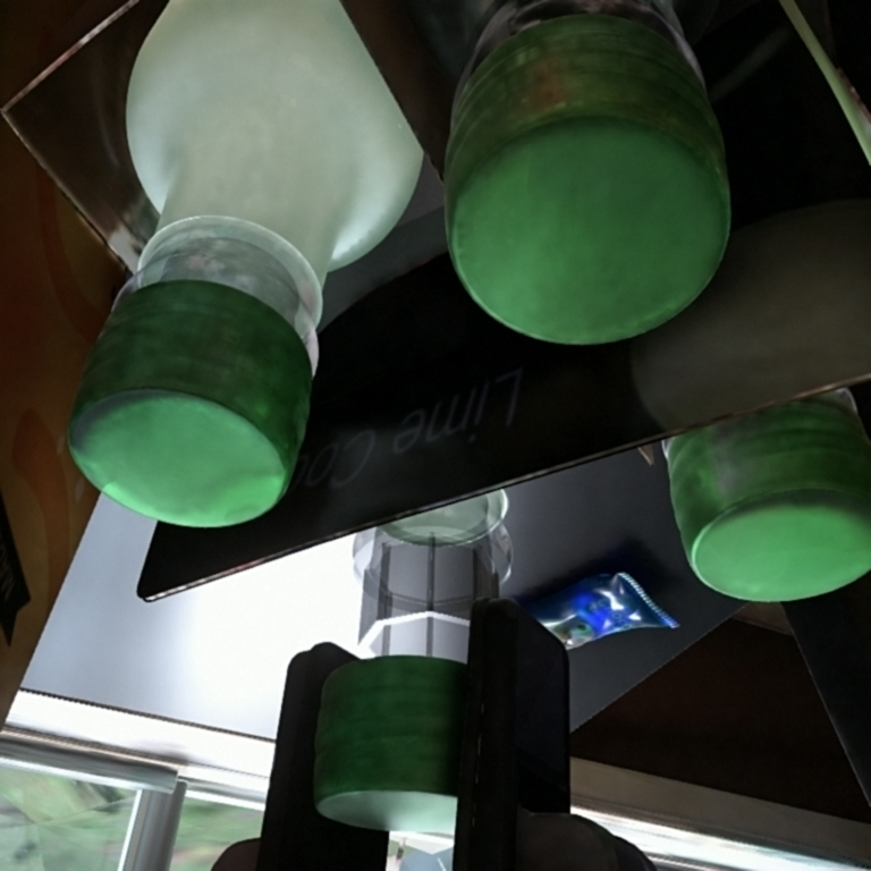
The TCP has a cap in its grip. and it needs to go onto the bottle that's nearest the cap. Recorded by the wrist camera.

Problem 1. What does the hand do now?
Tilt the cap's back end 7° nearer to the camera, pivoting on its leading end. Shift the cap 2.1 mm to the right. Then slide it straight on.
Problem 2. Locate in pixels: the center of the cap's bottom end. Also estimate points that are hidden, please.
(413, 685)
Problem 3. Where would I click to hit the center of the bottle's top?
(428, 649)
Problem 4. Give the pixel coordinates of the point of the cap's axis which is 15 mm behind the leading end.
(407, 794)
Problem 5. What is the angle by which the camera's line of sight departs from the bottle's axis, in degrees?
61°
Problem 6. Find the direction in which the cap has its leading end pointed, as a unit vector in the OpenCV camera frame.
[0.03, -0.81, 0.59]
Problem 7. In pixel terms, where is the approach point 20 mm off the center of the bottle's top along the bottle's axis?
(424, 784)
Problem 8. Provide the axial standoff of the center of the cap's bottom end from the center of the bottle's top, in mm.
5.6 mm
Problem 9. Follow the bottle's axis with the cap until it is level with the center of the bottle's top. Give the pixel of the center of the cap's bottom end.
(414, 650)
